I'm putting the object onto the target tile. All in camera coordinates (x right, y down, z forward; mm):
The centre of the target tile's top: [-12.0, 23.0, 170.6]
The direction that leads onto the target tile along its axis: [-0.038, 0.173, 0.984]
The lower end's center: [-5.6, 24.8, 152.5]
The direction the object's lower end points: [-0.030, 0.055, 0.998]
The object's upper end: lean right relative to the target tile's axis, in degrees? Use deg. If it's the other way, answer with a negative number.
-0.5
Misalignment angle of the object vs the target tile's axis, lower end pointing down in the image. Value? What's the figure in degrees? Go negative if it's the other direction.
-6.8
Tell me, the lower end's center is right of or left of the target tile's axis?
right
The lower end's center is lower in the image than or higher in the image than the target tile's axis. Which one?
lower
